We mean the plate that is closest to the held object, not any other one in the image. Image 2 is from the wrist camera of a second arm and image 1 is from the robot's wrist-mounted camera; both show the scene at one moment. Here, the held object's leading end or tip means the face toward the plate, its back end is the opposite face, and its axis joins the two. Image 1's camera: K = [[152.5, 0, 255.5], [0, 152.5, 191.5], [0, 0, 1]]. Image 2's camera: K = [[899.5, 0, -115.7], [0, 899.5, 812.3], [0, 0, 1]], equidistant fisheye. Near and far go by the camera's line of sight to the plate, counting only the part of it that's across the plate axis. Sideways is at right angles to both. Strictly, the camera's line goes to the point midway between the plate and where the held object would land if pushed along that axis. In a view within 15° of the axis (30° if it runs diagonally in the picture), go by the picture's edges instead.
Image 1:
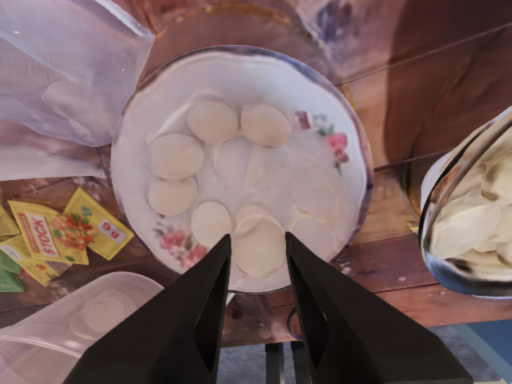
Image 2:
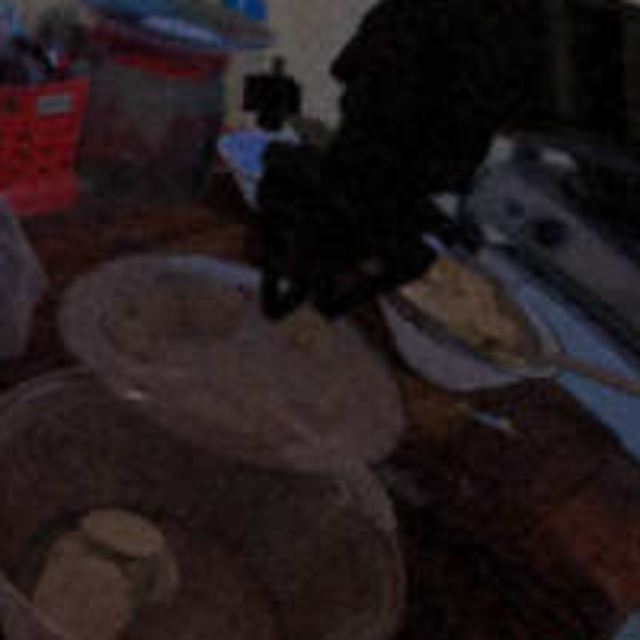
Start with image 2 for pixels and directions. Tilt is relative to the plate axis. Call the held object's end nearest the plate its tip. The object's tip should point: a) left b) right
b
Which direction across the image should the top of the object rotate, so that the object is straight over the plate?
Left
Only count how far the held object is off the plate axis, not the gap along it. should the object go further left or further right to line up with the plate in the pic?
further left
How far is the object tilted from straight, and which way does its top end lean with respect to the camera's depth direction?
5 degrees, top end toward the camera
